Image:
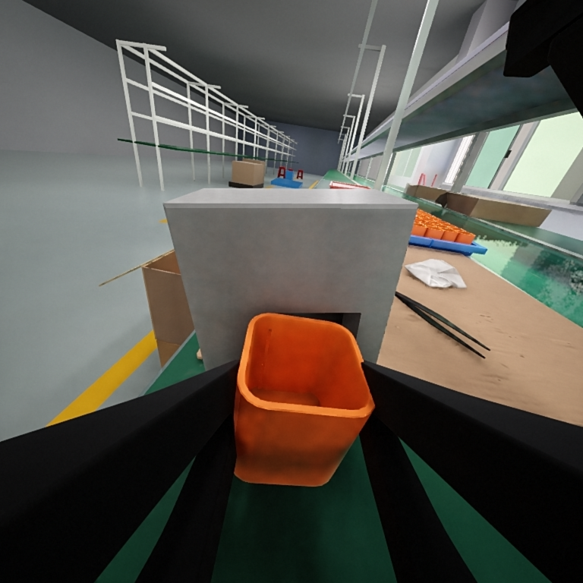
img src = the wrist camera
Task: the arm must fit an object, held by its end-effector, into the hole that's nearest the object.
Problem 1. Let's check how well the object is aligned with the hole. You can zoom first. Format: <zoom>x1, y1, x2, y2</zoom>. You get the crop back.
<zoom>160, 260, 420, 520</zoom>
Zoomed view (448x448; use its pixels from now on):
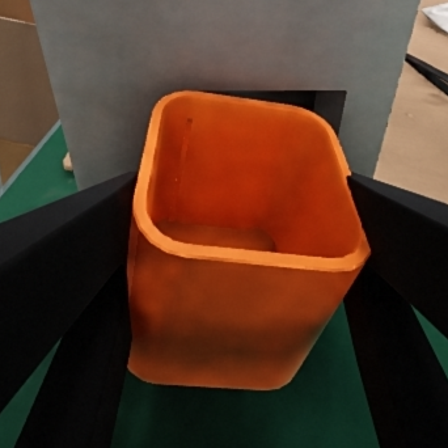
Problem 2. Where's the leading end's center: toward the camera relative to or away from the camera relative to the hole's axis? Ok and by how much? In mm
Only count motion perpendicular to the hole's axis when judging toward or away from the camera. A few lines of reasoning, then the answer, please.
Leading end at [226, 165], hole at [256, 160]
Gap along the axis ≈ 2.3 mm
Pushed straight in, it lands at [226, 156]
Its miss has a component of 5.9 px toward the camera
Scale that way ≈ 3.47 px/mm
Offset = 5.9 / 3.47 = 1.7 mm
Answer: toward, 1.7 mm
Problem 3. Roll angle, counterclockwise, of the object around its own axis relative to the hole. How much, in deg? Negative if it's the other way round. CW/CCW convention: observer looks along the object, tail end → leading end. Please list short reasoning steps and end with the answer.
Across its leading end, its midline runs from [163, 157] to [287, 172]
Matched to the hole, that would run from [163, 165] to [289, 164]
So it's rolled about 11° clockwise
Answer: -11
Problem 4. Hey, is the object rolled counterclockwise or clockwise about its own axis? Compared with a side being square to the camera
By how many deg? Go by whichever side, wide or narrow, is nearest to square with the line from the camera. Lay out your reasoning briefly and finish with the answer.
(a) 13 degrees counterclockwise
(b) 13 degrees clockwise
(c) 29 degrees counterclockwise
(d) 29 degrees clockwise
Across its leading end, its midline runs from [163, 157] to [287, 172]
Square to the camera, that would run from [163, 167] to [289, 162]
So it's rolled about 13° clockwise
Answer: b
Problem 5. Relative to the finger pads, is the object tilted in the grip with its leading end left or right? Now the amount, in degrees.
left, 1 degree
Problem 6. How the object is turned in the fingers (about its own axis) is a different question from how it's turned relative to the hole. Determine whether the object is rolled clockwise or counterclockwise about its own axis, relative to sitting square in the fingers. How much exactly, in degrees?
clockwise, 11 degrees
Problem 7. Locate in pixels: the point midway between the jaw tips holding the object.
[239, 205]
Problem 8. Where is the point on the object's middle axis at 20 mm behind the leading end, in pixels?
[229, 255]
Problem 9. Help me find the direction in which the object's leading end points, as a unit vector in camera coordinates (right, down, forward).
[-0.02, -0.49, 0.87]
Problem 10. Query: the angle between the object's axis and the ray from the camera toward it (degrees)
45 degrees
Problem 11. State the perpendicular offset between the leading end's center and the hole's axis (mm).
6.6 mm
